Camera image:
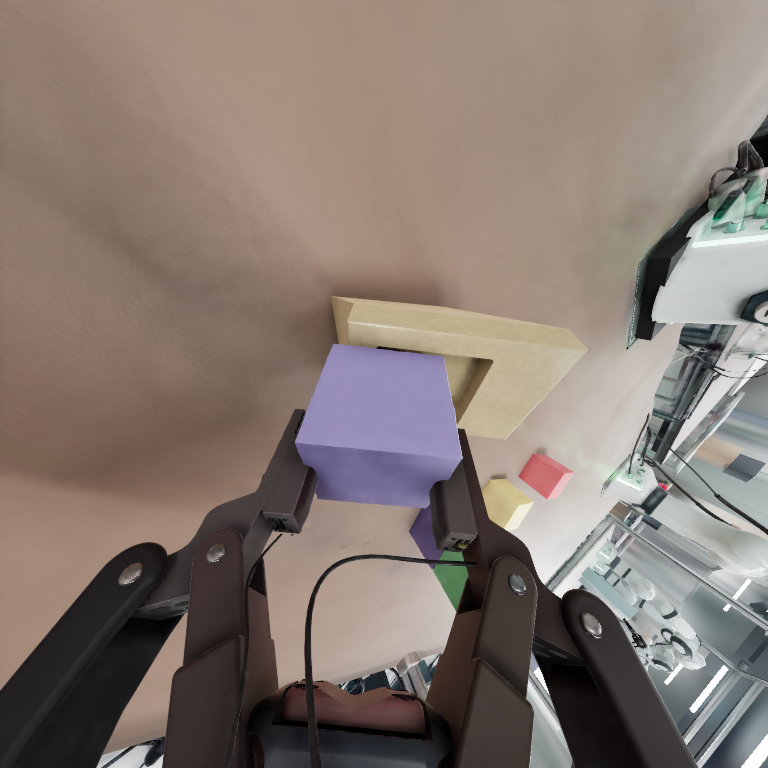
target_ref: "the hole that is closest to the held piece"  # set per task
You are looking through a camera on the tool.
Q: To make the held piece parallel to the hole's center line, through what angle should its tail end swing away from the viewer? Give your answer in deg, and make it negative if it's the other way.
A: 0
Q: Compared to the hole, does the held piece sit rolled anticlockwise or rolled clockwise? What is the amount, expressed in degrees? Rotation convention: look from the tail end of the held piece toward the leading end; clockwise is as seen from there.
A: 0 degrees
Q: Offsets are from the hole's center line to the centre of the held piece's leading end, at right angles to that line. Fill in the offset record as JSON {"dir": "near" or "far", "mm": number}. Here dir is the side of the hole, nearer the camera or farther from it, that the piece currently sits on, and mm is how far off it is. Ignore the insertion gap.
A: {"dir": "near", "mm": 6.2}
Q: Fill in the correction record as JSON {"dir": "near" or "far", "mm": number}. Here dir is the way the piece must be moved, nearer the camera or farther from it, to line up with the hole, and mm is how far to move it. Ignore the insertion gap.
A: {"dir": "far", "mm": 6.2}
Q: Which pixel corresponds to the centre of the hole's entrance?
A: (423, 391)
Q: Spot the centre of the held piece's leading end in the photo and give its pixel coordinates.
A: (384, 386)
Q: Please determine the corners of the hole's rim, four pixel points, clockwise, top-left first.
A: (376, 345), (495, 359), (457, 425), (370, 415)
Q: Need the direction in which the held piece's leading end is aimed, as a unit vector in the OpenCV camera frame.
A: [0.07, -0.71, 0.70]
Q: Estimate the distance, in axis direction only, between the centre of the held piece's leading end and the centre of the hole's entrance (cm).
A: 0.16
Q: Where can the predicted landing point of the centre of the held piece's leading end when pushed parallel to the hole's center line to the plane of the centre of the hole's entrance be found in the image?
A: (384, 384)
